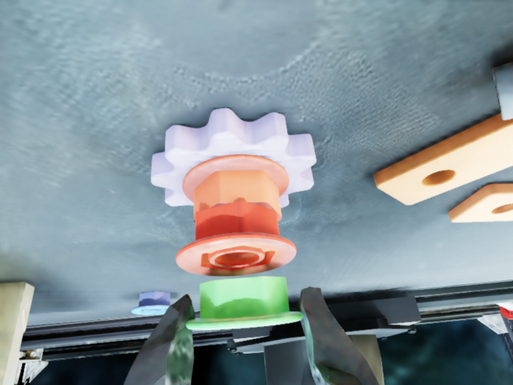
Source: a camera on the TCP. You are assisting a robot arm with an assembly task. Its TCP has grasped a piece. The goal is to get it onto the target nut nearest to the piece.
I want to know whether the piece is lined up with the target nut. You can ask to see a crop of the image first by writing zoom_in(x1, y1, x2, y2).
zoom_in(110, 175, 320, 385)
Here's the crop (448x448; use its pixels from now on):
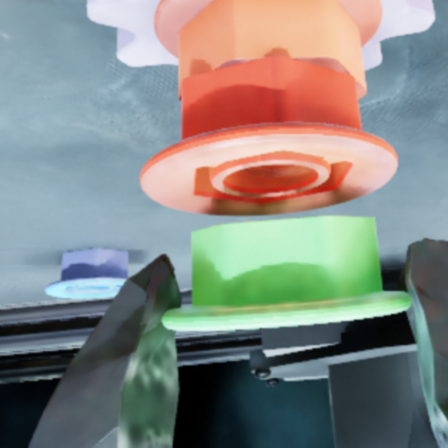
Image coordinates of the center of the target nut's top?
[271, 184]
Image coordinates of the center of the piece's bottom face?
[282, 224]
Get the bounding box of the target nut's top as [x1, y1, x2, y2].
[141, 138, 399, 218]
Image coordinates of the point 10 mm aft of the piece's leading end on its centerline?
[287, 297]
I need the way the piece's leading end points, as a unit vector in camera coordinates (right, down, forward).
[-0.07, -0.95, 0.30]
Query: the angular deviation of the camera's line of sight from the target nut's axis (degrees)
73.1 degrees
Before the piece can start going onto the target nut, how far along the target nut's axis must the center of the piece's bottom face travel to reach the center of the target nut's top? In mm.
3.3 mm
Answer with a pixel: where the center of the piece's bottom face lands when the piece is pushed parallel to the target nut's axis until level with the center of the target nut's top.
[281, 201]
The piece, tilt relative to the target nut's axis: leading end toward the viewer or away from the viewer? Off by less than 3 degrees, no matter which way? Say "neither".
toward
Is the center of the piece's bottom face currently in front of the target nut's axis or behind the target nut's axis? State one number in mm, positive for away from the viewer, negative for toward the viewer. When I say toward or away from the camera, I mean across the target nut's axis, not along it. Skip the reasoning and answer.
9.1
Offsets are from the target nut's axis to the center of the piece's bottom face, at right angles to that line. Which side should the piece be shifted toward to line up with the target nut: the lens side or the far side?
the lens side
